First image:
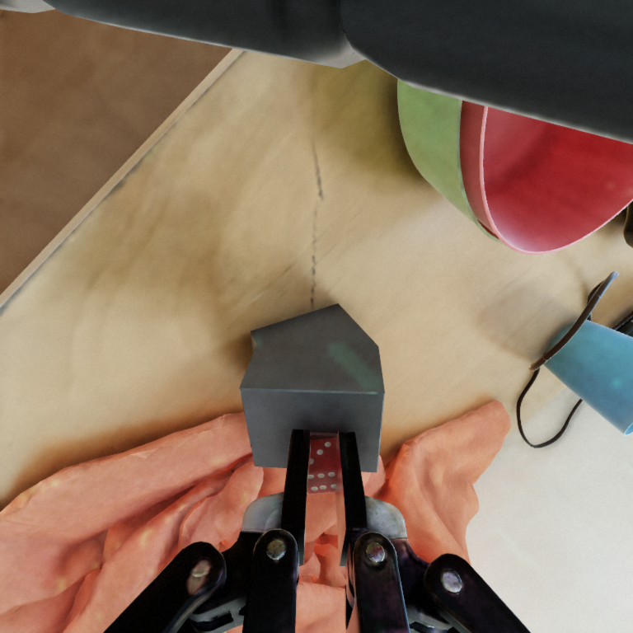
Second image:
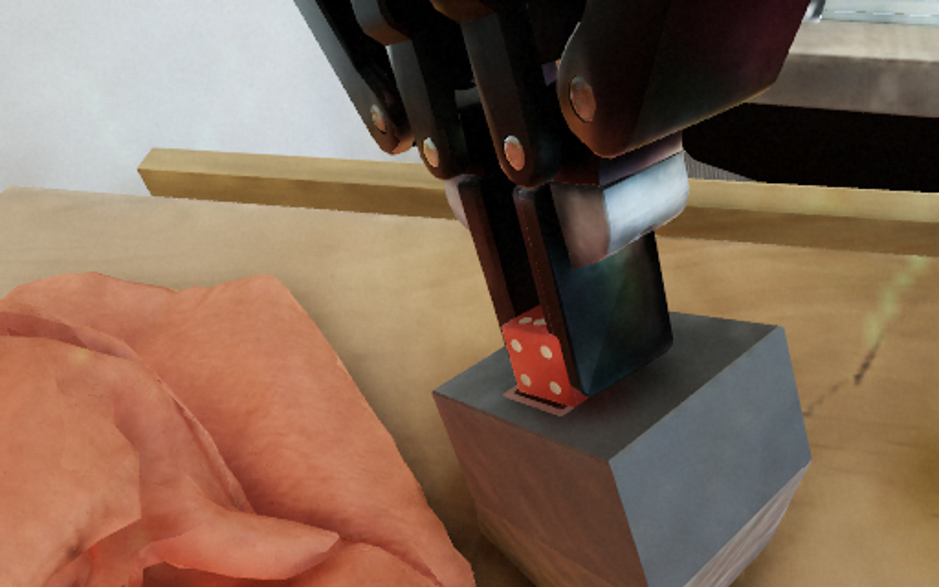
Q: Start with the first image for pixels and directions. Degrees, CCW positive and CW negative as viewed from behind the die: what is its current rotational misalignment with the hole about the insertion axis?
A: 7.1°
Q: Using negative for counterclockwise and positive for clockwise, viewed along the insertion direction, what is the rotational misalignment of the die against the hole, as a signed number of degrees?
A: -7.1°
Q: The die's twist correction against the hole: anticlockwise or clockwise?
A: The twist correction is clockwise.
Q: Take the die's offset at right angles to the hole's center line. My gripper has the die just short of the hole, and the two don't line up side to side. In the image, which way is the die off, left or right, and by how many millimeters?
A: Right, 3 mm
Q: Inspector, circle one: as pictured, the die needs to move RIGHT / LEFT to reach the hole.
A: Left
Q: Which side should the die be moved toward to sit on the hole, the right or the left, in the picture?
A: left
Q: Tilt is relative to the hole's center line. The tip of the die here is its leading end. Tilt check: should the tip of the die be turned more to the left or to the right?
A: right
